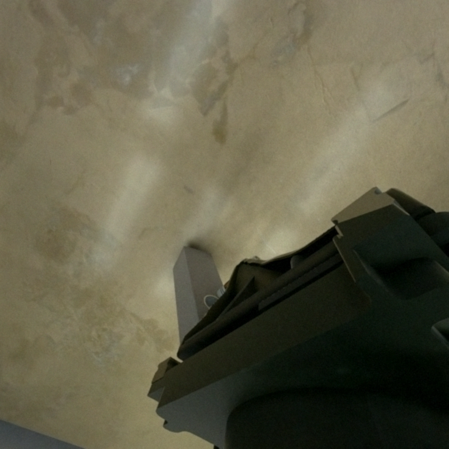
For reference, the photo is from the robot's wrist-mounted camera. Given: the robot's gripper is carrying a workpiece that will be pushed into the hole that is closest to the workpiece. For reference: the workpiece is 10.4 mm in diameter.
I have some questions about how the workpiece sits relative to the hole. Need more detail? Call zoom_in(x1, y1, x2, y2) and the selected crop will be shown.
zoom_in(160, 250, 260, 350)
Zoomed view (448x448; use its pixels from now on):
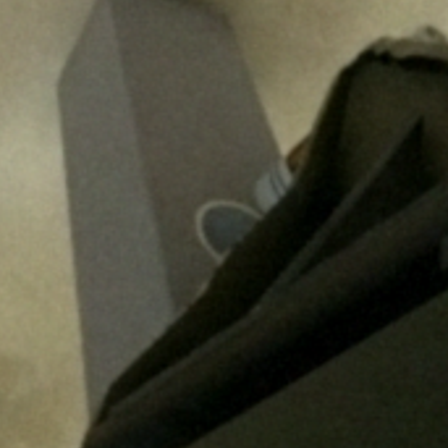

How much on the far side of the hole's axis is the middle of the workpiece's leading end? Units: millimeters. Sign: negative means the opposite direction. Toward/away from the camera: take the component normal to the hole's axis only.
6

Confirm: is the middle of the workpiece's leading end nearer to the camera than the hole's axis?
No

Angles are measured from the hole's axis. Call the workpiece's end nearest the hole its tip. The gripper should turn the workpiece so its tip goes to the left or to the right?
So the tip goes to the right.

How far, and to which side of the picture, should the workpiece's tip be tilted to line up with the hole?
14° to the right
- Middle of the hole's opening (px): (239, 236)
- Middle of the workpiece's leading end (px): (276, 206)
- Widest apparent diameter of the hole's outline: 87 px
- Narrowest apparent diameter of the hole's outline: 53 px
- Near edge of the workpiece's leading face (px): (268, 221)
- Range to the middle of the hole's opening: 16.9 cm

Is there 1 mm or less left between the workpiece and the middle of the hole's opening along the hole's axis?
No
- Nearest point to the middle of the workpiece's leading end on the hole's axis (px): (252, 216)
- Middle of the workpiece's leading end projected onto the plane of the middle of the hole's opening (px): (264, 226)
